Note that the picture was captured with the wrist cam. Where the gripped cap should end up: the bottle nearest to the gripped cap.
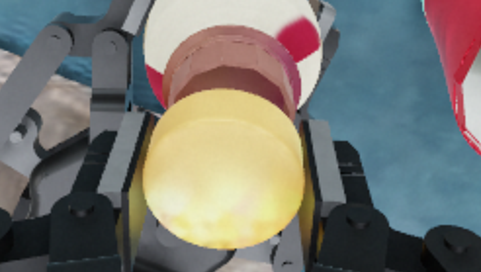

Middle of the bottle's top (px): (230, 119)
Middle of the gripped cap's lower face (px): (227, 149)
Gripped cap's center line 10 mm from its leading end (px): (226, 173)
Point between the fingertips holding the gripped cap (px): (225, 158)
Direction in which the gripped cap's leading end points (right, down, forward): [0.01, -0.47, 0.88]
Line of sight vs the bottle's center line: 30°
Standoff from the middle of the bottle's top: 2.3 mm
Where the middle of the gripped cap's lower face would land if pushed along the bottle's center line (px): (227, 145)
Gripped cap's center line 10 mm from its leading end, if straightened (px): (226, 171)
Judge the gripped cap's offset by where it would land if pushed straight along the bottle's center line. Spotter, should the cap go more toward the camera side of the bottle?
Yes
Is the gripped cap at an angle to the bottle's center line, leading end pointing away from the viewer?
No
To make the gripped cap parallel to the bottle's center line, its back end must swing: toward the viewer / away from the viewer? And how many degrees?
3° toward
